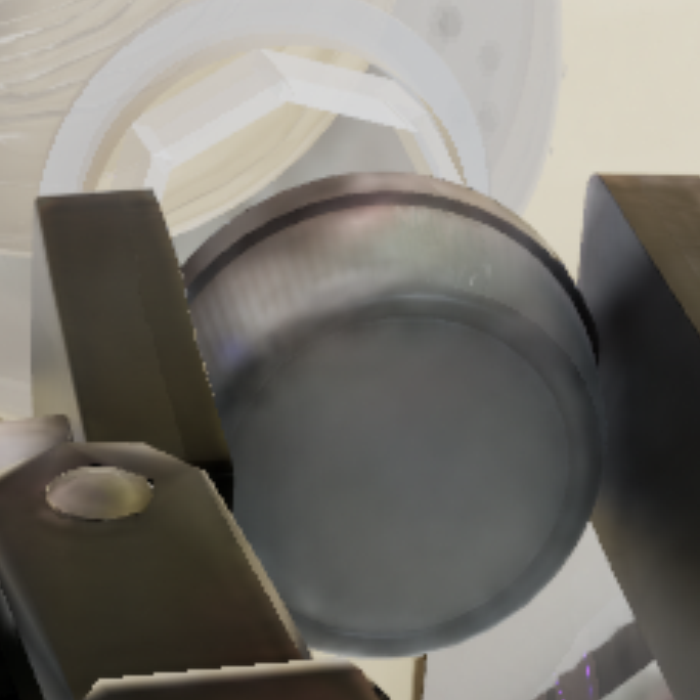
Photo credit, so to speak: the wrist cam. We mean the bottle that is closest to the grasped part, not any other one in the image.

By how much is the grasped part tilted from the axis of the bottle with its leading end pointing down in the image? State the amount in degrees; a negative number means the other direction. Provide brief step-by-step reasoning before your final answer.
Leading end at (363, 391)
10 mm back along its center line: (393, 467)
If it were straight, that would be at (409, 456)
The difference has a component of 11.2 px down in the image
At about 15.36 px/mm, that's 11.2 / 15.36 = 0.7 mm
Its back end leans asin(0.7 / 10) = 4° that way, so its leading end points up in the image
Final answer: -4
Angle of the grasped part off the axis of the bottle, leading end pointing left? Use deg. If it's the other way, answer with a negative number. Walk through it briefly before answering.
Leading end at (363, 391)
10 mm back along its center line: (393, 467)
If it were straight, that would be at (409, 456)
The difference has a component of 14.9 px left
At about 16.26 px/mm, that's 14.9 / 16.26 = 0.9 mm
Its back end leans asin(0.9 / 10) = 5° that way, so its leading end points right
Final answer: -5
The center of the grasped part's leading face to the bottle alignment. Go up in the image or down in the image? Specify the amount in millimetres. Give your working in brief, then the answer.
Leading end at (363, 391), bottle at (300, 265)
Gap along the axis ≈ 4.3 mm
Pushed straight on, it lands at (345, 366)
Its miss has a component of 103.6 px down in the image
Scale that way ≈ 14.63 px/mm
Offset = 103.6 / 14.63 = 7.1 mm
Final answer: Up, 7.1 mm
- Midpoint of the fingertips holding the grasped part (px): (355, 326)
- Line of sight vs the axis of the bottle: 25°
